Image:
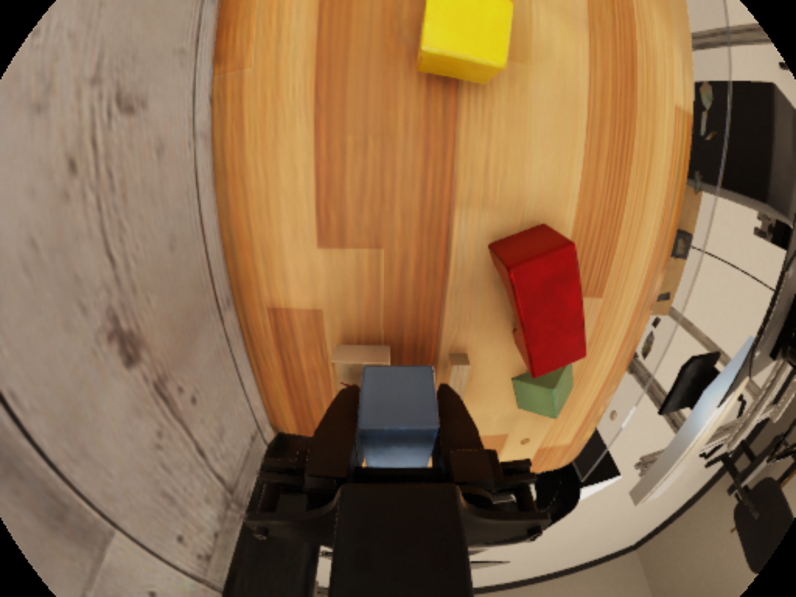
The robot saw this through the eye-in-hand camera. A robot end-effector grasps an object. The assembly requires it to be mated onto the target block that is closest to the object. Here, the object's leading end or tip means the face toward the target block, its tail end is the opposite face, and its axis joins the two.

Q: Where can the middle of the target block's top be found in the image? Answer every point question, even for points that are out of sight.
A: (363, 405)

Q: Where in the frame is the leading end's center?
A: (396, 400)

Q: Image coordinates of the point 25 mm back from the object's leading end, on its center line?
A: (396, 448)

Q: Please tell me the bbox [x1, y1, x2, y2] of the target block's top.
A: [330, 362, 390, 439]

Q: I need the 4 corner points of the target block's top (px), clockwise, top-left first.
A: (330, 362), (389, 363), (390, 439), (343, 437)

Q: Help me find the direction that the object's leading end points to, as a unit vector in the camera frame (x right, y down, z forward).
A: [0.00, -0.66, 0.75]

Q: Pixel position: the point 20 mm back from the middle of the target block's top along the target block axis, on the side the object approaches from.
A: (360, 434)

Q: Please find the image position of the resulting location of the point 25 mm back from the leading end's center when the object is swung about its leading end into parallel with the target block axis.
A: (396, 441)

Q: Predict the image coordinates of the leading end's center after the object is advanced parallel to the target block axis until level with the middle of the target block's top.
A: (397, 385)

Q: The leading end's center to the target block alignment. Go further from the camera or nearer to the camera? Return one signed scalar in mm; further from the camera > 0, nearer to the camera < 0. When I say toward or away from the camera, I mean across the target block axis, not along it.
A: 17.2

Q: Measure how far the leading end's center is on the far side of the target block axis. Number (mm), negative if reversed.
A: -17.2

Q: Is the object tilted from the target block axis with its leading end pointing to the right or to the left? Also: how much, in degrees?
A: Left, 1 degree

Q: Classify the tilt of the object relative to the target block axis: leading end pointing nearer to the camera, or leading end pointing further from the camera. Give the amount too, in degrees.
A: Nearer, 14 degrees

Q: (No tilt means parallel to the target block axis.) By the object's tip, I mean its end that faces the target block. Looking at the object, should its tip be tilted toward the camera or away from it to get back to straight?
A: away

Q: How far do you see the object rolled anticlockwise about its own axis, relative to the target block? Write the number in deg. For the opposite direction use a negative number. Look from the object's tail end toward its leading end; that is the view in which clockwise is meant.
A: 0

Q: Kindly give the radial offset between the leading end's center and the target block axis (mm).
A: 23.9 mm
